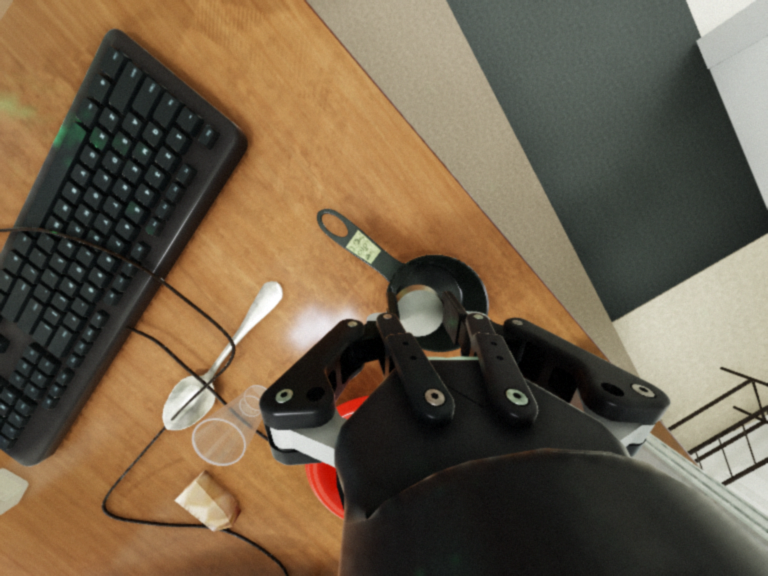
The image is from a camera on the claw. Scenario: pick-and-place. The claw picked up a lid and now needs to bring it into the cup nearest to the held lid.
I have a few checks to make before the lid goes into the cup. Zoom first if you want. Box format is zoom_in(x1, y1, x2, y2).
zoom_in(270, 170, 500, 400)
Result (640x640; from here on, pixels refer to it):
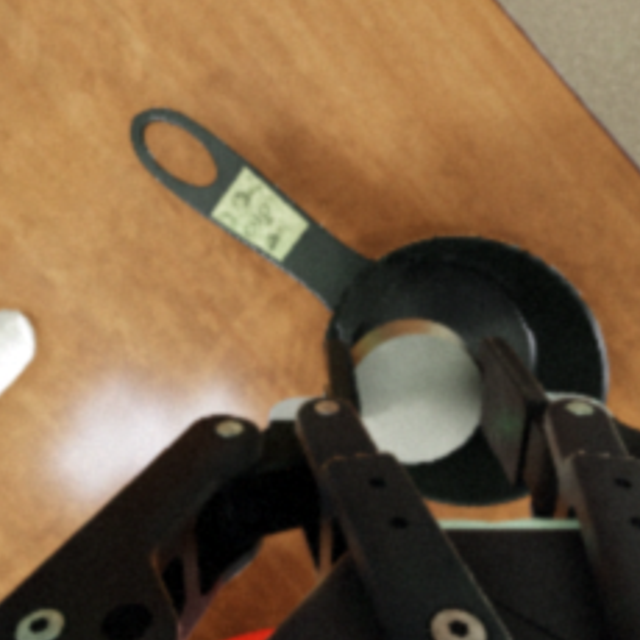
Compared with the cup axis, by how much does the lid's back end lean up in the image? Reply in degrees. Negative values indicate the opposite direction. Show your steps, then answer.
Leading end at (409, 385)
10 mm back along its center line: (415, 399)
If it were straight, that would be at (413, 395)
The difference has a component of 4.5 px down in the image
At about 3.72 px/mm, that's 4.5 / 3.72 = 1.2 mm
Its back end leans asin(1.2 / 10) = 7° that way, so its leading end points up in the image
Final answer: -7
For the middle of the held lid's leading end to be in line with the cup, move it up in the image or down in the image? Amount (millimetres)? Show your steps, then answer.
Leading end at (409, 385), cup at (465, 375)
Gap along the axis ≈ 18.2 mm
Pushed straight in, it lands at (401, 369)
Its miss has a component of 6.0 px up in the image
Scale that way ≈ 3.2 px/mm
Offset = 6.0 / 3.2 = 1.9 mm
Final answer: Down, 1.9 mm
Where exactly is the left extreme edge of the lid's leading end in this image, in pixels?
(340, 385)
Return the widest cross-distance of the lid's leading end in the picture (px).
138 px
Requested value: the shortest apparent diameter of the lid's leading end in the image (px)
127 px
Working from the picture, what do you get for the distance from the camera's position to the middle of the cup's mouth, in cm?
19.5 cm
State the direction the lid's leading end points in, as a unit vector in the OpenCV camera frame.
[-0.02, -0.29, 0.96]
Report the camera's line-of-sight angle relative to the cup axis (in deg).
18°
